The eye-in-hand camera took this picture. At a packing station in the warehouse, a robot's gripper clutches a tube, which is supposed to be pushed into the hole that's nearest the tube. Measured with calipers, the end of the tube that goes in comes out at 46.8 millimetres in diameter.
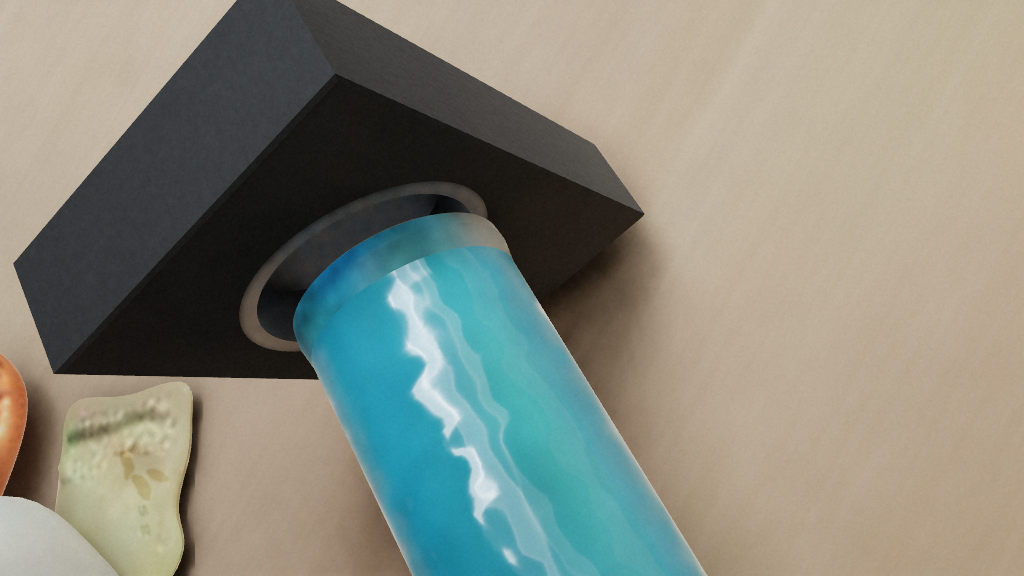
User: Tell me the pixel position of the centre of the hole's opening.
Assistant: [369, 272]
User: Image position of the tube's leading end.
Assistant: [397, 281]
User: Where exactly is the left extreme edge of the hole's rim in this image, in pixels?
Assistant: [264, 330]
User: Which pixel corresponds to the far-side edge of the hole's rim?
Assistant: [394, 314]
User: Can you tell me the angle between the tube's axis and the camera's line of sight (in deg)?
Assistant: 62°
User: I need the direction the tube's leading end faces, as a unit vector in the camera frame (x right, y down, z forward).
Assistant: [-0.48, -0.78, 0.40]
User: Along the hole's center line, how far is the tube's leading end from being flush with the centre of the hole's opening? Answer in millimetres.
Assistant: 5.0 mm
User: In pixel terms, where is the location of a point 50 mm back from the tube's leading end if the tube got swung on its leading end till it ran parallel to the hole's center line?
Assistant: [516, 492]
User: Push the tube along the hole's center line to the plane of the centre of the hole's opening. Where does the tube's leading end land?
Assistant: [386, 263]
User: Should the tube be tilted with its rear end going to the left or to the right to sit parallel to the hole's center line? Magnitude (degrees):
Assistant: Right, 1°
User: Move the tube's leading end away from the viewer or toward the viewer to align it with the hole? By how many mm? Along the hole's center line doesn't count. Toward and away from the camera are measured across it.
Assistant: 0.0 mm
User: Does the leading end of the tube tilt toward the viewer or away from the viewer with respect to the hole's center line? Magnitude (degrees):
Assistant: Away, 1°
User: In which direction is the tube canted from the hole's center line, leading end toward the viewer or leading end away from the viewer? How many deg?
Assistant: Away, 1°
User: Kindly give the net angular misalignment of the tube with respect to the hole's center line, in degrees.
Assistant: 2°
